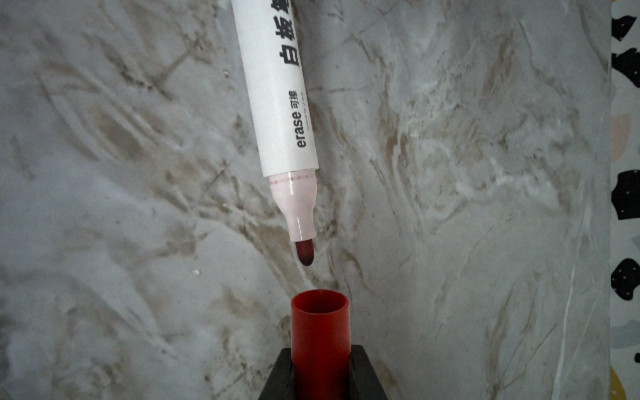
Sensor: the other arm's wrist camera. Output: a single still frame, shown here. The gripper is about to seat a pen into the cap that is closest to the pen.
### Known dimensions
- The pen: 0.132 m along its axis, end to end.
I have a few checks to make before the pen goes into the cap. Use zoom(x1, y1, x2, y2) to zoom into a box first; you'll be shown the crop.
zoom(230, 160, 410, 340)
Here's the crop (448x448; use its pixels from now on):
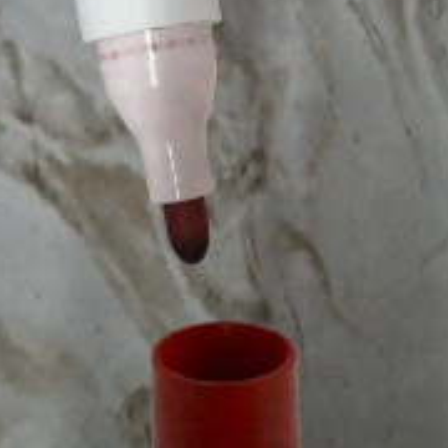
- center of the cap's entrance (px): (223,350)
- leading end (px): (194,264)
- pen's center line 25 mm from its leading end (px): (155,46)
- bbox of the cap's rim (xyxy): [161, 324, 286, 380]
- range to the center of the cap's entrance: 9.0 cm
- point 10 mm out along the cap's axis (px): (222,260)
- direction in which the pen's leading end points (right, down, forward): [0.17, 0.98, 0.05]
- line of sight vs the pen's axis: 76°
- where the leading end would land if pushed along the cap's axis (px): (195,326)
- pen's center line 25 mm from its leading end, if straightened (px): (190,43)
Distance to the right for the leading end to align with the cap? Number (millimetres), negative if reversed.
3.1
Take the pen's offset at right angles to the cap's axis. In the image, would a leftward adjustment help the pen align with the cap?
No
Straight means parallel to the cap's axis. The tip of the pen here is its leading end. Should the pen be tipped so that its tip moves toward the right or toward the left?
Its tip should move toward the left.
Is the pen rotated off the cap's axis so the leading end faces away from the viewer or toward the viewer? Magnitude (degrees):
toward, 5°
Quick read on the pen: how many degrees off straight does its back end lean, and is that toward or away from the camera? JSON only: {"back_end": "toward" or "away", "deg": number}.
{"back_end": "away", "deg": 5}
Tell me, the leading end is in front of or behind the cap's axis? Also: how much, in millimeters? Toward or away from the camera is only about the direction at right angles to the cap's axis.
behind, 6.4 mm
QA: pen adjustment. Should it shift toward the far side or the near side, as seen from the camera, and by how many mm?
Near side, 6.4 mm
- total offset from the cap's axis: 7.1 mm
